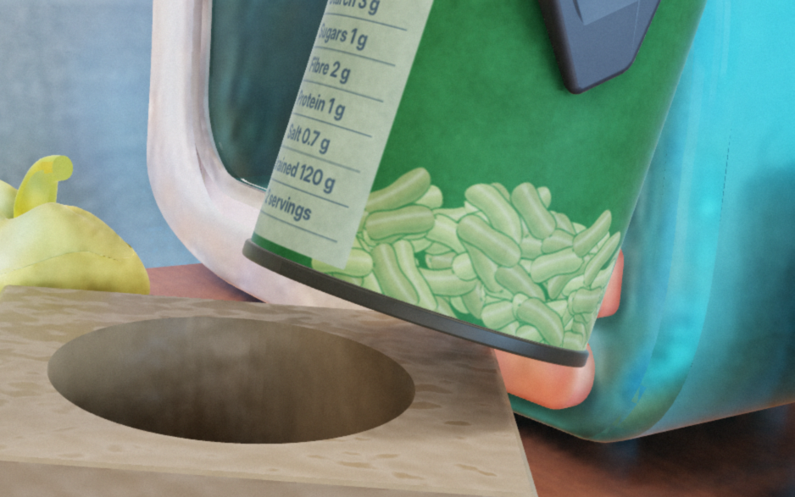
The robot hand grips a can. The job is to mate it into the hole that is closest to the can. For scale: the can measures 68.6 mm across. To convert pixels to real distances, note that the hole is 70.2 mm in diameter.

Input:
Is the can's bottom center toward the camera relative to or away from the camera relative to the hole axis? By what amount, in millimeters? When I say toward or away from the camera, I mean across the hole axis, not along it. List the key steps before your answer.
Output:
Bottom at [411, 308], hole at [231, 374]
Gap along the axis ≈ 14.1 mm
Pushed straight in, it lands at [405, 377]
Its miss has a component of 10.7 px away from the camera
Scale that way ≈ 1.74 px/mm
Offset = 10.7 / 1.74 = 6.1 mm
=> 6.1 mm away

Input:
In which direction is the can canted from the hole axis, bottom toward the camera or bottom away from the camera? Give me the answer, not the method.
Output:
toward

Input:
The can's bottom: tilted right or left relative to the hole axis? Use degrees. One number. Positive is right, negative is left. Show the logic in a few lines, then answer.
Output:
Bottom at [411, 308]
50 mm back along its center line: [496, 57]
If it were straight, that would be at [437, 47]
The difference has a component of 63.5 px right
At about 5.42 px/mm, that's 63.5 / 5.42 = 11.7 mm
Its tail end leans asin(11.7 / 50) = 14° that way, so its bottom points left
=> -14
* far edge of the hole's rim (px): [244, 318]
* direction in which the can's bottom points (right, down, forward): [-0.31, 0.94, 0.12]
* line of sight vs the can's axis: 86 degrees
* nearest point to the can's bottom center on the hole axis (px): [236, 304]
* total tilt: 18 degrees
